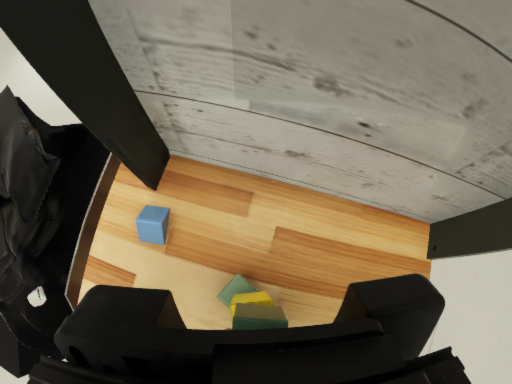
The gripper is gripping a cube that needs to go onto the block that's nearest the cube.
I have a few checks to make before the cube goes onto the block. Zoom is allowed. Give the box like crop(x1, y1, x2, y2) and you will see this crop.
crop(210, 260, 310, 360)
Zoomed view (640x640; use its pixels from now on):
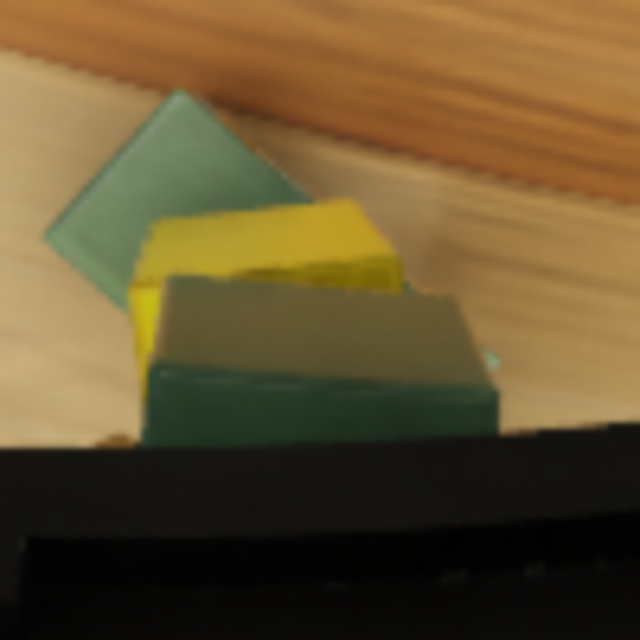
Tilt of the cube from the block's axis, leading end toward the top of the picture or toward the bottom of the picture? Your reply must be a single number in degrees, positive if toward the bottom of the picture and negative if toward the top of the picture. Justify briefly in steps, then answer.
Leading end at x=299, y=418
10 mm back along its center line: x=302, y=454
If it were straight, that would be at x=303, y=441
The difference has a component of 13.4 px toward the bottom of the picture
At about 10.01 px/mm, that's 13.4 / 10.01 = 1.3 mm
Its back end leans asin(1.3 / 10) = 7° that way, so its leading end points toward the top of the picture
=> -7
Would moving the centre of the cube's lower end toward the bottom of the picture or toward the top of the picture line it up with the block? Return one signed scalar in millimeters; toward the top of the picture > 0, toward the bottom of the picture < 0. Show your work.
Leading end at x=299, y=418, block at x=279, y=400
Gap along the axis ≈ 8.8 mm
Pushed straight on, it lands at x=295, y=399
Its miss has a component of 0.8 px toward the top of the picture
Scale that way ≈ 9.08 px/mm
Offset = 0.8 / 9.08 = 0.1 mm
=> -0.1
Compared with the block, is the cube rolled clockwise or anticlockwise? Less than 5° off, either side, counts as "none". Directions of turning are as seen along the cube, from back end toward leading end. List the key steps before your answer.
Across its leading end, its midline runs from x=150, y=403 to x=446, y=428
Matched to the block, that would run from x=151, y=431 to x=446, y=400
So it's rolled about 12° clockwise
=> clockwise
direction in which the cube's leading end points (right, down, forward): [-0.03, 0.14, 0.99]
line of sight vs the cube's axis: 21°
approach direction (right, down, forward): [-0.04, 0.27, 0.96]
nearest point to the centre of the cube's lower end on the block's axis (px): x=282, y=419
